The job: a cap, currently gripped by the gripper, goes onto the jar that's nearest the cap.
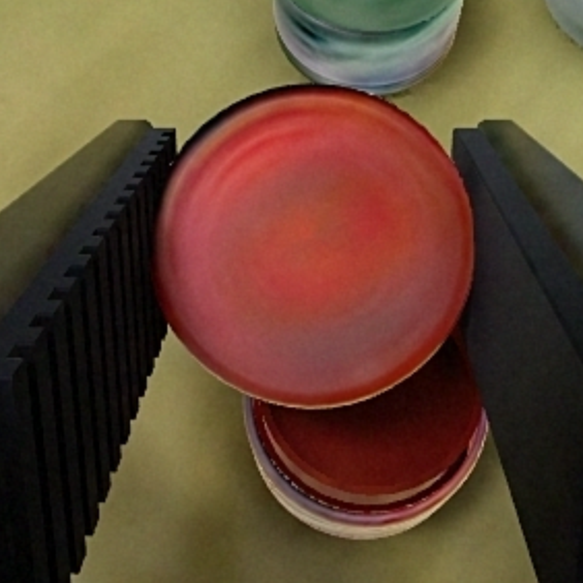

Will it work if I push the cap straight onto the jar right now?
Not yet. Swing the cap's rear end 13 degrees further from the camera, pivoting on its lower end. Shift the cap 8.2 mm to the right and 9.4 mm nearer to the camera. Then push it straight on.
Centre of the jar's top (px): [370, 378]
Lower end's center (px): [313, 256]
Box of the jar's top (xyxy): [257, 271, 484, 495]
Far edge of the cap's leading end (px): [328, 112]
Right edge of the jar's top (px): [485, 390]
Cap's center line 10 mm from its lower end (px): [311, 241]
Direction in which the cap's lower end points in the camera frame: [0.02, 0.18, 0.98]
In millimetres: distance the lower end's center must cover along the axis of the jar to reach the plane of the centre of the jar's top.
Hard to tell from nearly end-on: probably 11 to 23 mm. A side view would help.
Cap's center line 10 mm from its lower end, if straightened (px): [313, 220]
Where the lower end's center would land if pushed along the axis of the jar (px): [313, 299]
